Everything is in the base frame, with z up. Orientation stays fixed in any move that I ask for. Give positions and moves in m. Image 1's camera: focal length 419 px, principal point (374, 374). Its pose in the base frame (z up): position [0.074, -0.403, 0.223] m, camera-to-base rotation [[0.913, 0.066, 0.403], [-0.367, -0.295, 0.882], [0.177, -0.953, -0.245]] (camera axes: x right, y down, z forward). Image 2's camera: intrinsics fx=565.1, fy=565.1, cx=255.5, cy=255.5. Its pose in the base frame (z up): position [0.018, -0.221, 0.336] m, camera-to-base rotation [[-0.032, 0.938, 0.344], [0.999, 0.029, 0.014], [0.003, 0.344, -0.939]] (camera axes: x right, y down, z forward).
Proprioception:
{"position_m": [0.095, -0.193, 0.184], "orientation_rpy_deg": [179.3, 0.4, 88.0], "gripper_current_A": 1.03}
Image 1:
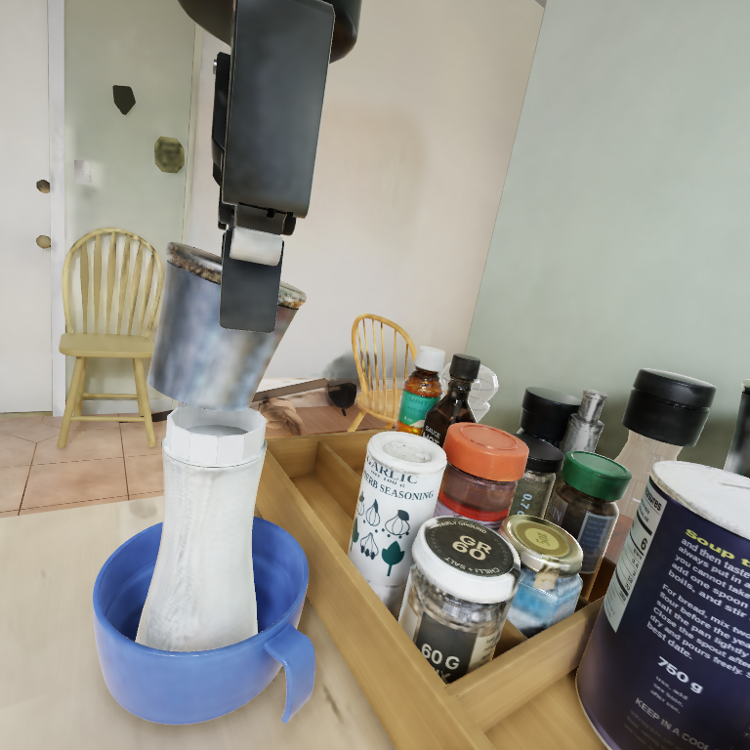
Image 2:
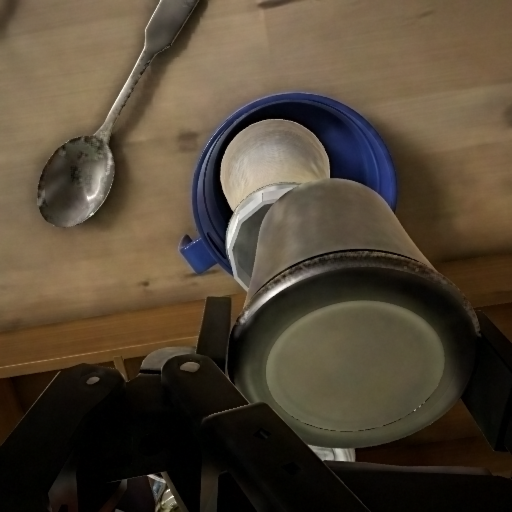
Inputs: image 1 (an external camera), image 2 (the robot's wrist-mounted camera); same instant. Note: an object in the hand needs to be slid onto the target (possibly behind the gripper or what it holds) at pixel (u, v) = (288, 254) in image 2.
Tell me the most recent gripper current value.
1.03 A
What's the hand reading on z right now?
0.184
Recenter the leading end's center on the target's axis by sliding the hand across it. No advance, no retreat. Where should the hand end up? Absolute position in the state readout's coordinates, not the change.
[0.103, -0.206, 0.184]
